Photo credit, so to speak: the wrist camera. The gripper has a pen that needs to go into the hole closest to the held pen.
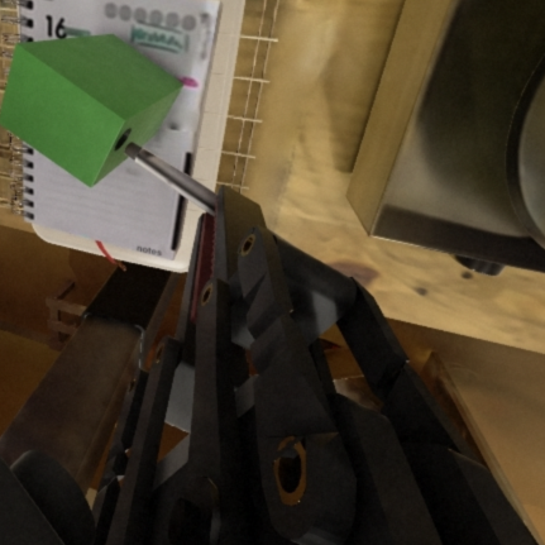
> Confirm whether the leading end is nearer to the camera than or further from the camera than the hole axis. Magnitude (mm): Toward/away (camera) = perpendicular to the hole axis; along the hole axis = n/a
Unclear from this view: probably between 11.0 mm nearer and 2.0 mm further. I'd look again from closer, or from another side.
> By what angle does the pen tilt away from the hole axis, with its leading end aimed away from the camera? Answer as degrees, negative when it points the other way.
+1
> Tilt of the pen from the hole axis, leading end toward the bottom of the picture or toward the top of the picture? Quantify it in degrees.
down, 2°
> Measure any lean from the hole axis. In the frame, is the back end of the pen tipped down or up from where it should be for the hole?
up
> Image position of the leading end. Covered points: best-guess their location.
(127, 146)
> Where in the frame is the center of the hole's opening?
(122, 139)
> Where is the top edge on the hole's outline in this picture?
(130, 129)
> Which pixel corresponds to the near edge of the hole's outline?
(120, 137)
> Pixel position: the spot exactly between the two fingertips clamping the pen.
(228, 215)
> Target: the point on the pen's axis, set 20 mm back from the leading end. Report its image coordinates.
(160, 168)
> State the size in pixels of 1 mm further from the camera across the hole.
0.4
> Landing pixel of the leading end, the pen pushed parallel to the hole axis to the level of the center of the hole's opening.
(118, 140)
